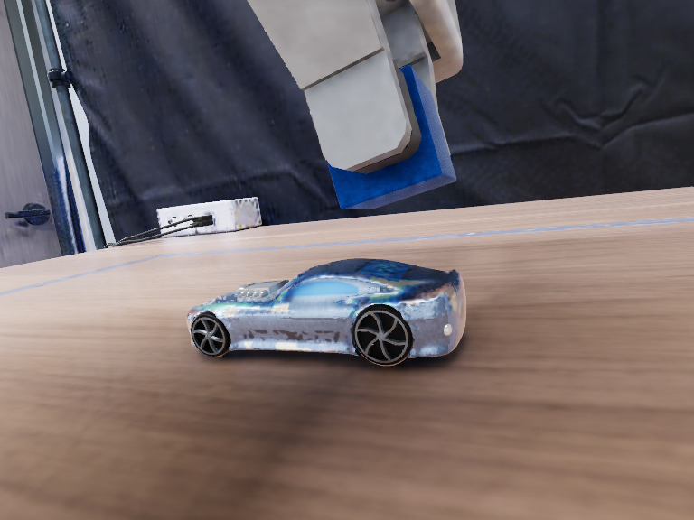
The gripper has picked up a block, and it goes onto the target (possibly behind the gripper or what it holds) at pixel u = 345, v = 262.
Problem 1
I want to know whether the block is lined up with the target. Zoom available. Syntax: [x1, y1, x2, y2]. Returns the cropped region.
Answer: [210, 100, 510, 400]
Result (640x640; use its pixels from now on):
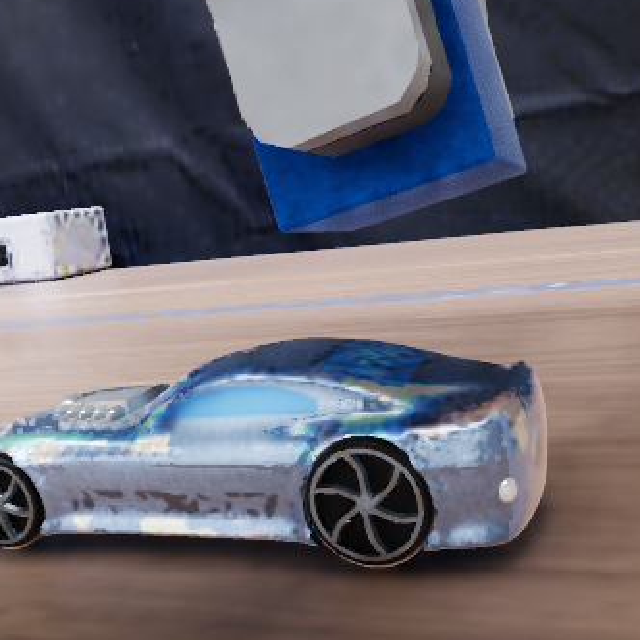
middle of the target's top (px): (289, 346)
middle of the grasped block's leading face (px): (411, 201)
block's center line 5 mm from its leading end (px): (399, 161)
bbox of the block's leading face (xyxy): [278, 158, 529, 234]
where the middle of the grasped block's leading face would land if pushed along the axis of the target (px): (423, 329)
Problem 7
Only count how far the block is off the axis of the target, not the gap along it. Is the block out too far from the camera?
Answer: Yes
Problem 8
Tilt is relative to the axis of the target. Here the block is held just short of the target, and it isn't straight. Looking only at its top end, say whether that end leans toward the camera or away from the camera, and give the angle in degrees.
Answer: Away from the camera, 8°
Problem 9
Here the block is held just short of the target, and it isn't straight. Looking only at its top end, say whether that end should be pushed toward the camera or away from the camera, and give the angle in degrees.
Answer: Toward the camera, 8°
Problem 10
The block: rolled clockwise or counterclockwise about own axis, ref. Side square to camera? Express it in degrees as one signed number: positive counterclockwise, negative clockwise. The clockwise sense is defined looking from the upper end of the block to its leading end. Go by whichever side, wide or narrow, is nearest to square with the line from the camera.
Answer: -13
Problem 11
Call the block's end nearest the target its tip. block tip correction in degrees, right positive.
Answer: -10
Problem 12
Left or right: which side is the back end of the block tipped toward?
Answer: Left
